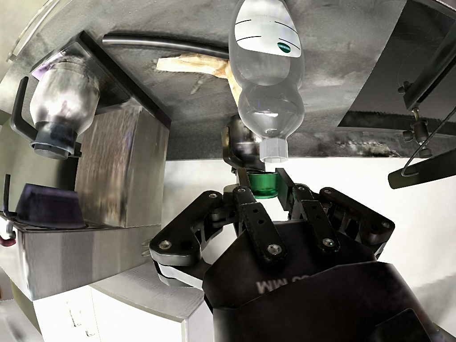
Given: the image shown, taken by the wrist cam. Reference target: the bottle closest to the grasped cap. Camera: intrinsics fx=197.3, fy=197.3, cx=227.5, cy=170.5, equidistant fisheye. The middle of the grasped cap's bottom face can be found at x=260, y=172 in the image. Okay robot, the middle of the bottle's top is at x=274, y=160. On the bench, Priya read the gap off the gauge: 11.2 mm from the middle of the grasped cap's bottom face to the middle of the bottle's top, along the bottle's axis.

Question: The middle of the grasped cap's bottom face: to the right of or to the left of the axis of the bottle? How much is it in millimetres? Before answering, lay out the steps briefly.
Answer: Leading end at x=260, y=172, bottle at x=274, y=160
Gap along the axis ≈ 11.2 mm
Pushed straight on, it lands at x=261, y=160
Its miss has a component of 13.2 px to the left
Scale that way ≈ 1.15 px/mm
Offset = 13.2 / 1.15 = 11.5 mm
So: 11.5 mm left
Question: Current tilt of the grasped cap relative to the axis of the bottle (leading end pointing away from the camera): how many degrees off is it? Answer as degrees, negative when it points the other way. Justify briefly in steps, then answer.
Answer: If it were straight, the grasped cap would be seen about 79° from end-on
It's seen about 94° from end-on
Its tail end leans 94 - 79 = 15° further from the camera, so its leading end points nearer to the camera
So: -15
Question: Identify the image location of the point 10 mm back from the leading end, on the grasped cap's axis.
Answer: x=261, y=184
